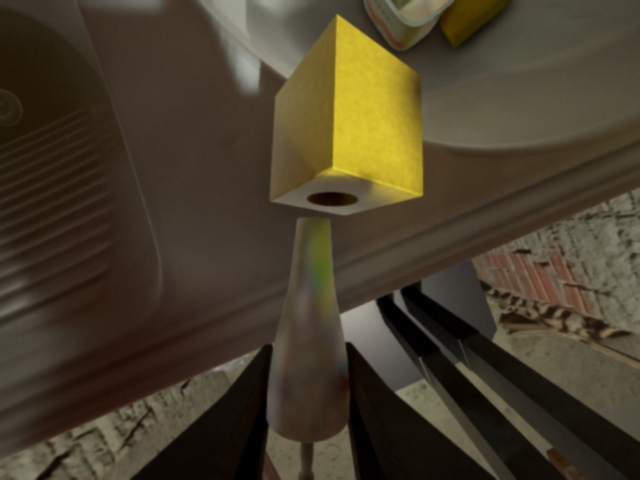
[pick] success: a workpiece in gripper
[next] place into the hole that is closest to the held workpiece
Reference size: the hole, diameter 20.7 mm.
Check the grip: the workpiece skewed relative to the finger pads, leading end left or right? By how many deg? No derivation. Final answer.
Right, 2°
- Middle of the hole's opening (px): (332, 199)
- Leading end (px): (313, 219)
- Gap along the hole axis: 9.6 mm
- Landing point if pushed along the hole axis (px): (314, 193)

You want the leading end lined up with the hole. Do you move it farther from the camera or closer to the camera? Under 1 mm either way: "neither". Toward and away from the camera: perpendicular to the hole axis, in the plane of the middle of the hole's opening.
Farther

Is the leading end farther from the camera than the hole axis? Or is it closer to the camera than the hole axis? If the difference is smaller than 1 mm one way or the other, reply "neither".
Closer
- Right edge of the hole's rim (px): (358, 200)
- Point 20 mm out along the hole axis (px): (331, 249)
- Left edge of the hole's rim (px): (306, 199)
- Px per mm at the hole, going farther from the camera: 0.7

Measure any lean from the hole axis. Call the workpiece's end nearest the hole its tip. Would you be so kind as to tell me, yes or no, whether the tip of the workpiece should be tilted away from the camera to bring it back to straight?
Yes
